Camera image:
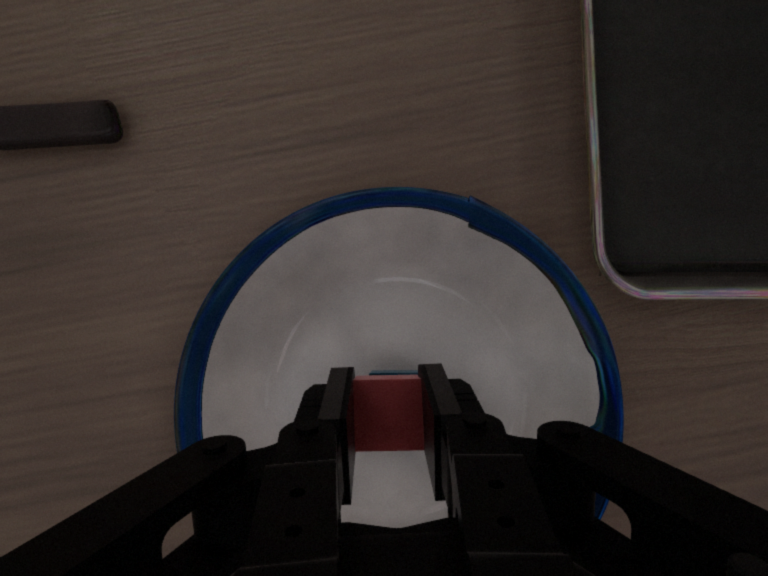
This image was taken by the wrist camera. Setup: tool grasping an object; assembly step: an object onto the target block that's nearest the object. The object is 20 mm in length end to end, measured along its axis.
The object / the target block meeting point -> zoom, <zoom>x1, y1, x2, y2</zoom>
<zoom>290, 320, 430, 460</zoom>
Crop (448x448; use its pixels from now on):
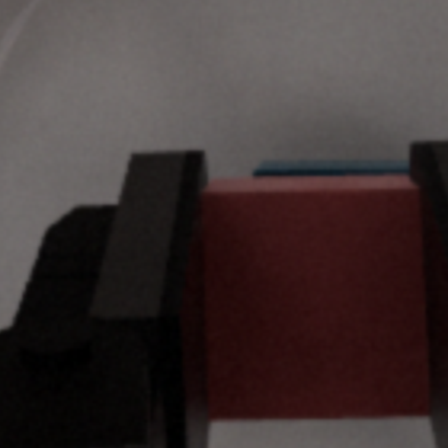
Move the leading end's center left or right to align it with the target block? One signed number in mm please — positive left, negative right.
-4
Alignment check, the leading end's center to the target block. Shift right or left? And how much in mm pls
4 mm right
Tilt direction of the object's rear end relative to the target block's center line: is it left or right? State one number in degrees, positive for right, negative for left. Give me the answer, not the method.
1
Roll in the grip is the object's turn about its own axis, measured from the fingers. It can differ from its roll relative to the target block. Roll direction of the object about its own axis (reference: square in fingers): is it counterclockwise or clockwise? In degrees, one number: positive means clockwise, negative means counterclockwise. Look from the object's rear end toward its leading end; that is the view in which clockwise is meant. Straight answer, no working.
1
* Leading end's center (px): (312, 276)
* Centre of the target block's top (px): (347, 265)
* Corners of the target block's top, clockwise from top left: (251, 168), (442, 167), (445, 364), (251, 364)
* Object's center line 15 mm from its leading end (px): (313, 296)
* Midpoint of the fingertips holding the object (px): (313, 274)
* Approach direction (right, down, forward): [0.01, 0.11, 0.99]
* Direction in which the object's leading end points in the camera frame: [0.00, 0.11, 0.99]
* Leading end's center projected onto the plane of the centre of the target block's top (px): (312, 265)
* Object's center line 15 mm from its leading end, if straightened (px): (311, 295)
